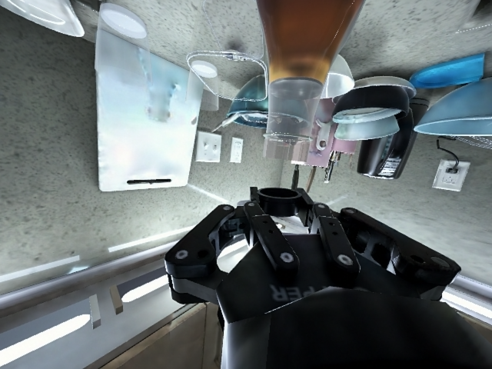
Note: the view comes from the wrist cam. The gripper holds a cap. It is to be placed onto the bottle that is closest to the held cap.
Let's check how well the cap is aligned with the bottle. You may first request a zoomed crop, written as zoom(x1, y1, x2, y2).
zoom(230, 130, 330, 230)
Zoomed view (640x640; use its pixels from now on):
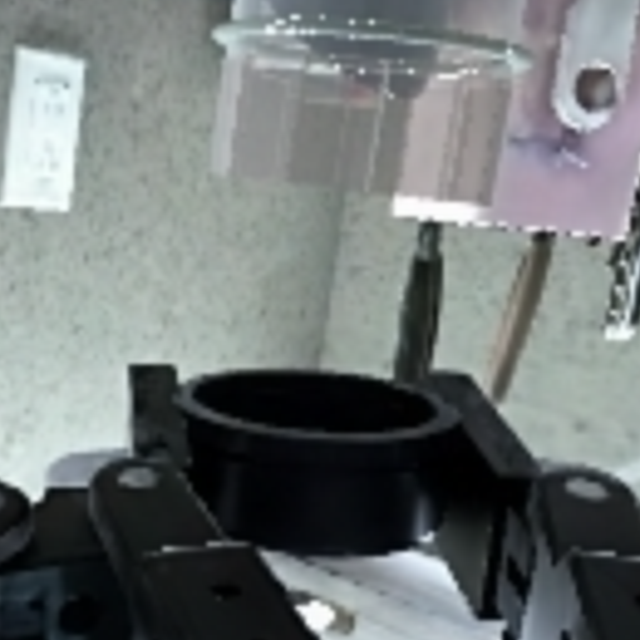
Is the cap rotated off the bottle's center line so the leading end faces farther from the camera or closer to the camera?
Closer
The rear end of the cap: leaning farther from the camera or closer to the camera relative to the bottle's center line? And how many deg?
Farther, 2°
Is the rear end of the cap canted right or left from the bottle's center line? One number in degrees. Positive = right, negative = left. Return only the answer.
5
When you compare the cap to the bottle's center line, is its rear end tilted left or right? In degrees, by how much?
Right, 5°
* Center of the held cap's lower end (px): (312, 398)
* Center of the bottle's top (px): (348, 189)
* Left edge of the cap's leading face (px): (173, 387)
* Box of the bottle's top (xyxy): [211, 173, 492, 206]
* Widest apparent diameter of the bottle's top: 283 px
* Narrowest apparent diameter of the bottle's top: 4 px
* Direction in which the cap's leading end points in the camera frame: [0.02, -0.98, -0.21]
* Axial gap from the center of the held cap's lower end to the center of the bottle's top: 30.8 mm
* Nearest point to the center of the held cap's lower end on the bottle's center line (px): (312, 421)
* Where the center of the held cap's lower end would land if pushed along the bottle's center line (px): (345, 187)
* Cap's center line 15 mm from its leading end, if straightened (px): (297, 495)
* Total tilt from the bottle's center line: 5°
